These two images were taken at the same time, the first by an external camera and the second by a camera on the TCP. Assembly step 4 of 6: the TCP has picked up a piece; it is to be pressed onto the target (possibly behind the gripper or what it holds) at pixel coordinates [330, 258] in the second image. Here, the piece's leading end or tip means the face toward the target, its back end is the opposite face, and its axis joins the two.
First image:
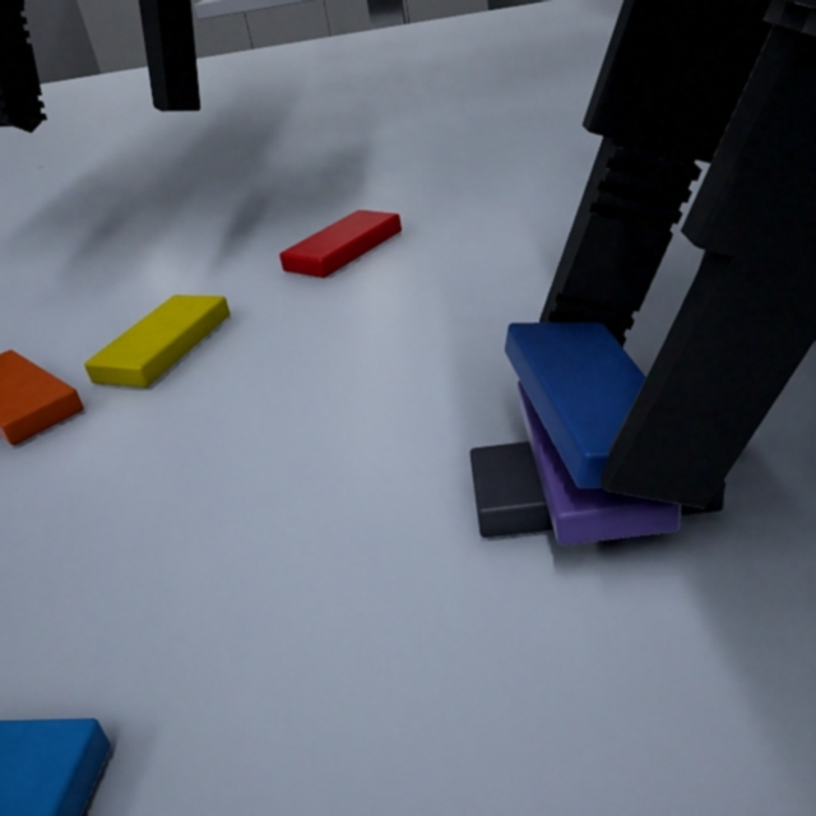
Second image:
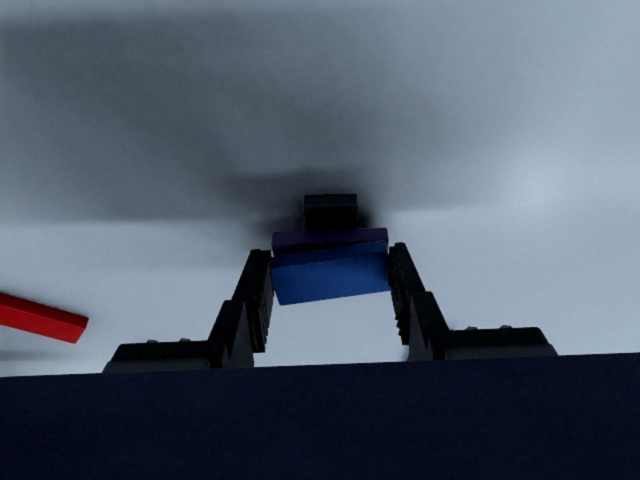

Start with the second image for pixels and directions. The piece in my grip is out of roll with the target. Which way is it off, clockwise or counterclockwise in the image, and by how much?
Counterclockwise, by 8°.
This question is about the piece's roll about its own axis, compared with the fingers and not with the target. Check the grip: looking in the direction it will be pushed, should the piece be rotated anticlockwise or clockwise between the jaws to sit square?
It should be rotated clockwise between the jaws.
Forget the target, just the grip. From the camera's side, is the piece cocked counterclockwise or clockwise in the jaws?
counterclockwise
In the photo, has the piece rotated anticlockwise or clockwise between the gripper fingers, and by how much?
It has rotated 7° anticlockwise between the fingers.
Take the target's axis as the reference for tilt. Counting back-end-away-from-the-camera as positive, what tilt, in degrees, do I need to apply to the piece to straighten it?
13 degrees
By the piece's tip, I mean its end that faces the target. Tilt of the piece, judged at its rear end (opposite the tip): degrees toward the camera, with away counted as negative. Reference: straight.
13°
